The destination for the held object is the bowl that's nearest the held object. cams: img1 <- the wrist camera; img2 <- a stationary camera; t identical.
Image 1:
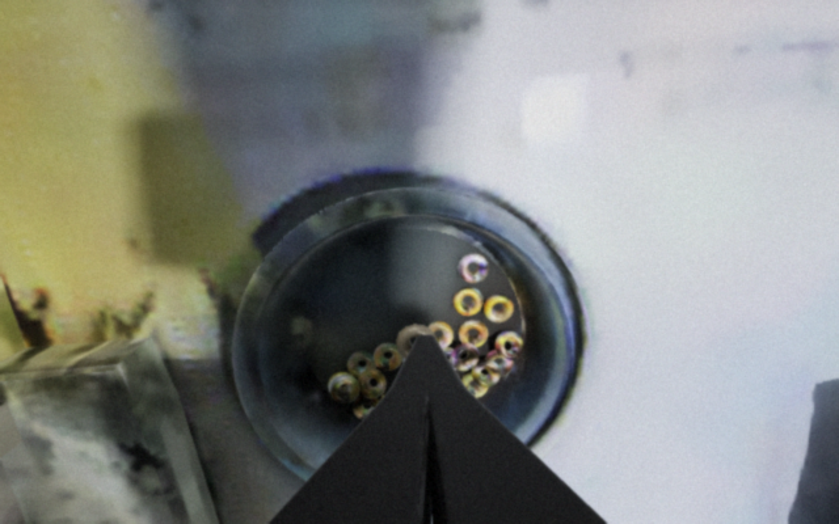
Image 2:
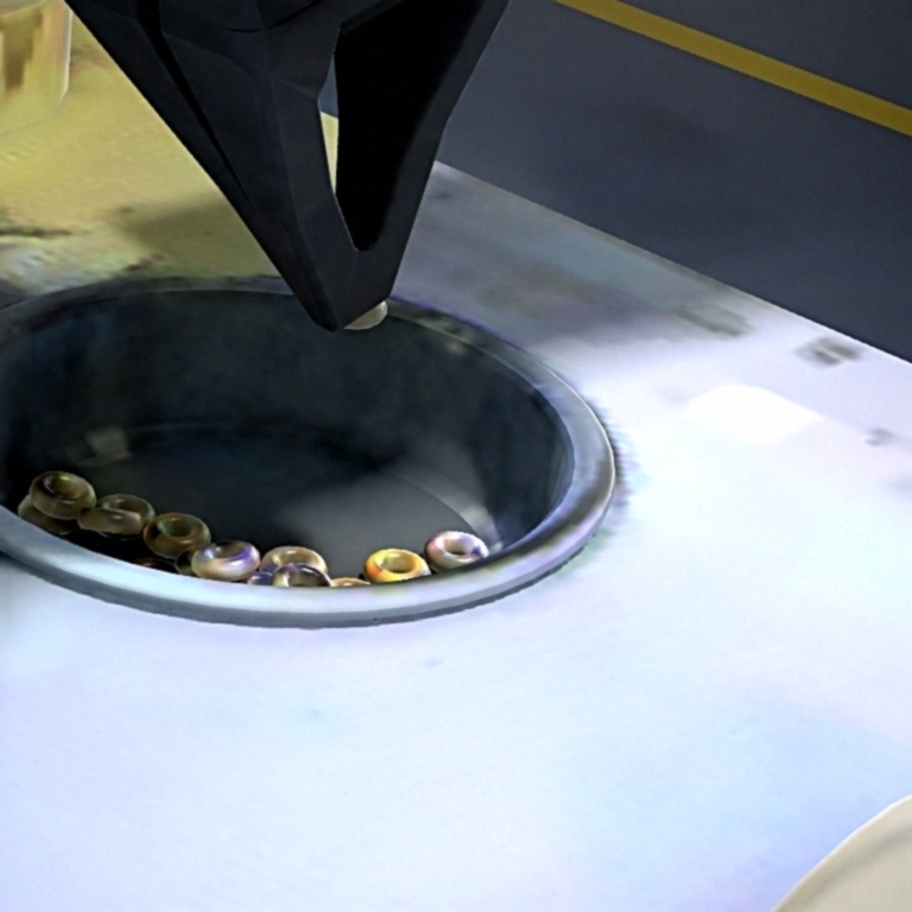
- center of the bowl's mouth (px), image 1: (414, 370)
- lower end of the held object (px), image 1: (416, 340)
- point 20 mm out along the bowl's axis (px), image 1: (415, 407)
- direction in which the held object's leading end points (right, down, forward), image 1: [-0.02, -0.32, 0.95]
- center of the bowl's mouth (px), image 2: (261, 423)
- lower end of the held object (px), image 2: (352, 316)
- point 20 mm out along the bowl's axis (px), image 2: (271, 314)
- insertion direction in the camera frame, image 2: [-0.11, 0.88, 0.46]
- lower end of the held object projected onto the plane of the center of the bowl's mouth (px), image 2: (343, 397)
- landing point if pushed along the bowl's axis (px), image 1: (415, 318)
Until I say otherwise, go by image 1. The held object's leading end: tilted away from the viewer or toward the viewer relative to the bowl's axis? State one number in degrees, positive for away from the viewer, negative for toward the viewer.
-2
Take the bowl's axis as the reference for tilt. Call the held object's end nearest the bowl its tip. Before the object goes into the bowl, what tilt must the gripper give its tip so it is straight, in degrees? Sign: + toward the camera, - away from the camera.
-2°
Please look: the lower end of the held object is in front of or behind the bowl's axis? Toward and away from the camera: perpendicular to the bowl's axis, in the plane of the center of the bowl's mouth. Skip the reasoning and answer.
in front
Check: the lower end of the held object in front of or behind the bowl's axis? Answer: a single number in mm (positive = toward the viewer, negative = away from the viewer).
+18.4
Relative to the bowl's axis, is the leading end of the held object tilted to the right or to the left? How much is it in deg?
1° right
